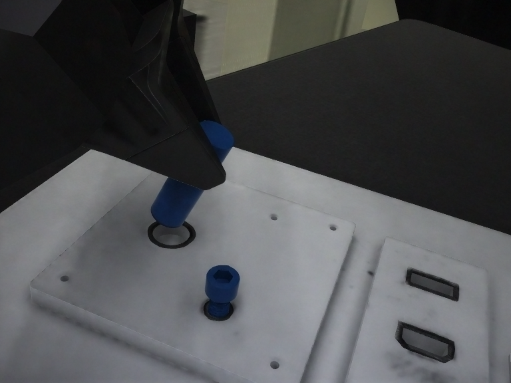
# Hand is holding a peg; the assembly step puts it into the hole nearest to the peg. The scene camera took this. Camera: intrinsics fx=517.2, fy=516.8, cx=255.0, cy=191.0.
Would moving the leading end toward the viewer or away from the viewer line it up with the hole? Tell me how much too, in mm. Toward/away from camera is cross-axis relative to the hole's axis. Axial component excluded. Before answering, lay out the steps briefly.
Leading end at (167, 214), hole at (171, 233)
Gap along the axis ≈ 13.0 mm
Pushed straight in, it lands at (166, 237)
Its miss has a component of 4.3 px toward the viewer
Scale that way ≈ 1.41 px/mm
Offset = 4.3 / 1.41 = 3.0 mm
So: 3.0 mm away
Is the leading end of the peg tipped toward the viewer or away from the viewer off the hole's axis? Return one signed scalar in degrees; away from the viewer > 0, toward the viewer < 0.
8
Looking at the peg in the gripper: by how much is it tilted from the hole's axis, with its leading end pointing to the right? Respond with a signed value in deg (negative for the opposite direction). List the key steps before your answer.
Leading end at (167, 214)
30 mm back along its center line: (195, 168)
If it were straight, that would be at (170, 156)
The difference has a component of 25.8 px to the right
At about 2.47 px/mm, that's 25.8 / 2.47 = 10.4 mm
Its back end leans asin(10.4 / 30) = 20° that way, so its leading end points to the left
So: -20
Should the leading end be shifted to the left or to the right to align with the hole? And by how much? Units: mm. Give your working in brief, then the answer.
Leading end at (167, 214), hole at (171, 233)
Gap along the axis ≈ 13.0 mm
Pushed straight in, it lands at (166, 237)
Its miss has a component of 5.0 px to the left
Scale that way ≈ 2.21 px/mm
Offset = 5.0 / 2.21 = 2.3 mm
So: 2.3 mm right
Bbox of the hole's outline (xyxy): [152, 221, 189, 245]
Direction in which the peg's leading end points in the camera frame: [-0.48, 0.66, 0.57]
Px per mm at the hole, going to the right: 2.2
